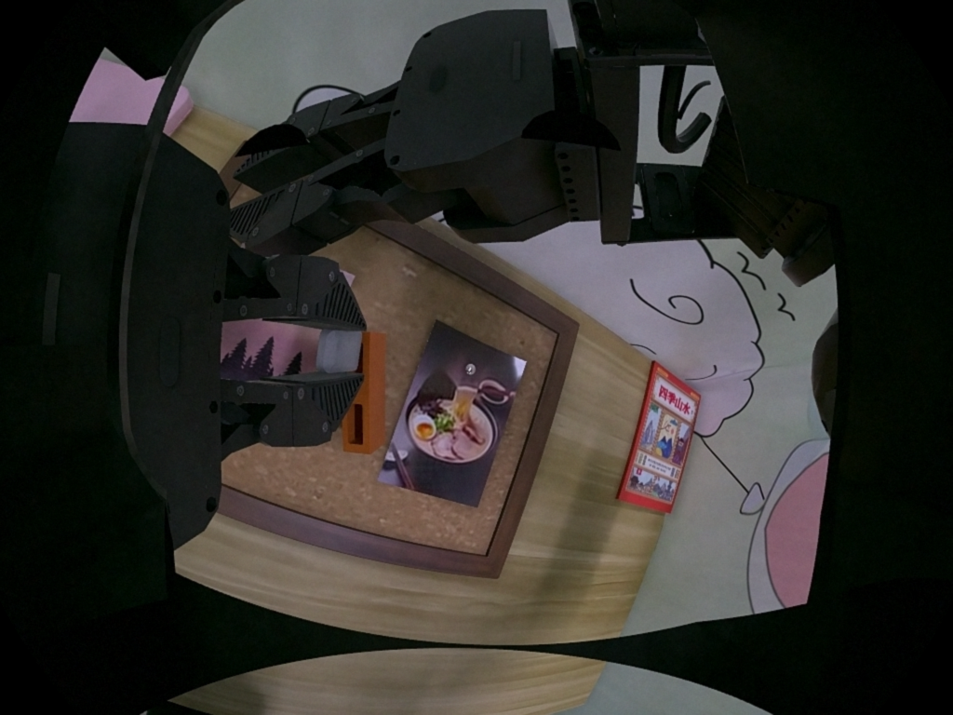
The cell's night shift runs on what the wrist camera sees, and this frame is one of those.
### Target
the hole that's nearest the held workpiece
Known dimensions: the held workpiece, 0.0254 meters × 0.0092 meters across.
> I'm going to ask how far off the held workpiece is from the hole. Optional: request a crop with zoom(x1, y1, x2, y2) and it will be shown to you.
zoom(270, 280, 410, 420)
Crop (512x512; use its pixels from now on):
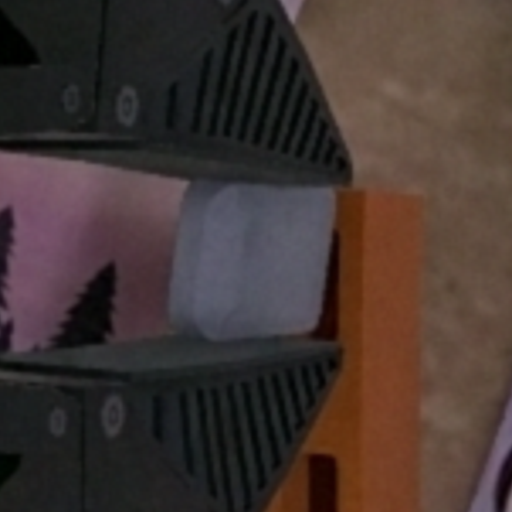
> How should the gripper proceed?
Turn the held workpiece 8 degrees counterclockwise, as seen from its tail end. Move the held workpiece 9 mm down in the image. Then push it straight in.
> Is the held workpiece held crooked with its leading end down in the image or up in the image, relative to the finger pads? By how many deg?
Up, 2 degrees
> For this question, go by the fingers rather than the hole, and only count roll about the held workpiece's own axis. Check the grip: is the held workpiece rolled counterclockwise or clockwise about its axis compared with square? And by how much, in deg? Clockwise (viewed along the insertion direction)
Clockwise, 7 degrees
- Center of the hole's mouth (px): (309, 305)
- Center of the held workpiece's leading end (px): (306, 255)
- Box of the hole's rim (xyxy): [281, 227, 339, 384]
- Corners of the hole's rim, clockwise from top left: (283, 227), (339, 229), (337, 384), (281, 381)
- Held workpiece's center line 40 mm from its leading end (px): (205, 260)
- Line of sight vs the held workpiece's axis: 23 degrees
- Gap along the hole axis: 0 mm
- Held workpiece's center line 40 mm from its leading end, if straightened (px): (202, 257)
